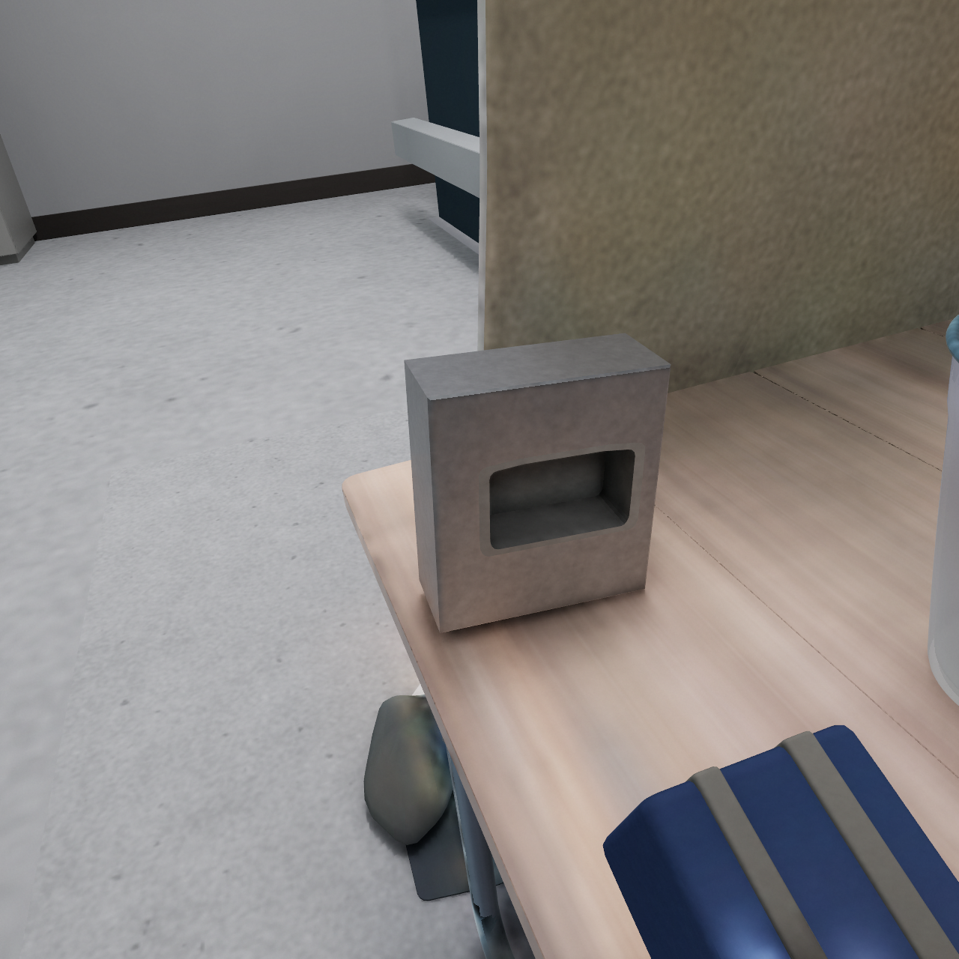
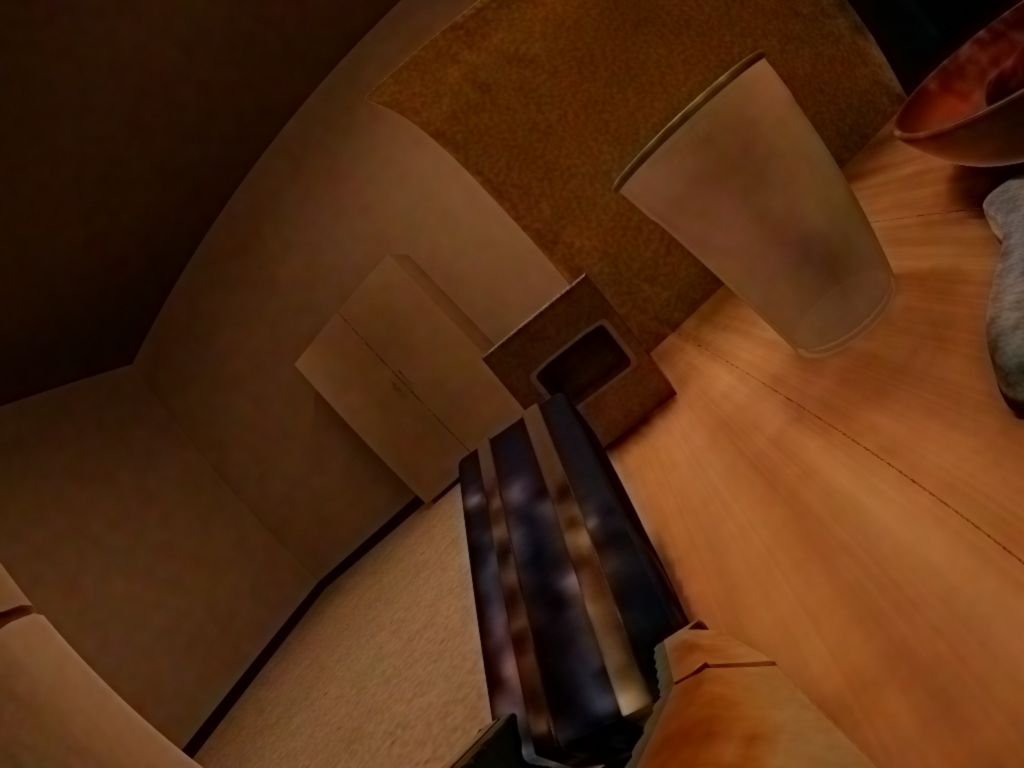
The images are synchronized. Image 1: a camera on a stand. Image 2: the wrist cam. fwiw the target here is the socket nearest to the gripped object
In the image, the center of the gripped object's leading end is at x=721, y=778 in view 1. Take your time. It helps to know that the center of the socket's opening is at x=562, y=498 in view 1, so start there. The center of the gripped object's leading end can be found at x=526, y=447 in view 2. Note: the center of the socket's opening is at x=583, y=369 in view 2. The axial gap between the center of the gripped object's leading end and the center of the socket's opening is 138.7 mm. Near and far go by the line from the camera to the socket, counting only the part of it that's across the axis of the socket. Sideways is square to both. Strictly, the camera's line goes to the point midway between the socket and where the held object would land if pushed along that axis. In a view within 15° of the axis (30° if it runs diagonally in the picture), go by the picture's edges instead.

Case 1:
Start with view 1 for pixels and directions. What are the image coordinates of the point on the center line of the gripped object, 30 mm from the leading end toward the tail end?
x=802, y=920
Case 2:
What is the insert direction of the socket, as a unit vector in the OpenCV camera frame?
[-0.29, -0.47, 0.83]
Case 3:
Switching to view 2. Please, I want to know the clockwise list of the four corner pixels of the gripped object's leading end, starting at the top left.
x=454, y=458, x=558, y=386, x=596, y=435, x=498, y=500
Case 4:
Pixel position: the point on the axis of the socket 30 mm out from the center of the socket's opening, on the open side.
x=581, y=379
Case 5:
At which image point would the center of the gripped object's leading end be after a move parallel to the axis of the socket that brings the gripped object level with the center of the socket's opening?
x=552, y=375
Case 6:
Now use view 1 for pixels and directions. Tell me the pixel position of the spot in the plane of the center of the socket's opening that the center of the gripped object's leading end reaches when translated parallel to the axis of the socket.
x=516, y=485
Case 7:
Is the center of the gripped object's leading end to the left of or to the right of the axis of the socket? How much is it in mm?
Left, 11 mm
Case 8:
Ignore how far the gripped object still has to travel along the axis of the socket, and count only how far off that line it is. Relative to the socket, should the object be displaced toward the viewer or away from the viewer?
Away from the viewer
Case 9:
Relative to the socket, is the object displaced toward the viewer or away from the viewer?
Toward the viewer
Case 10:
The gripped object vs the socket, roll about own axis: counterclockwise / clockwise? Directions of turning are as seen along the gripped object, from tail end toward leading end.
Clockwise
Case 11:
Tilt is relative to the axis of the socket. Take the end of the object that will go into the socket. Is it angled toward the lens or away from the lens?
Toward the lens
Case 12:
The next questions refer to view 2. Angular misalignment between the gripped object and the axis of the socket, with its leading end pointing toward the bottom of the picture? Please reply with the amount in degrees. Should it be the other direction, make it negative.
-12.6
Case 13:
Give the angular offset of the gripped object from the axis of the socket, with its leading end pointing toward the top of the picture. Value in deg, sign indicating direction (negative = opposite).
12.6
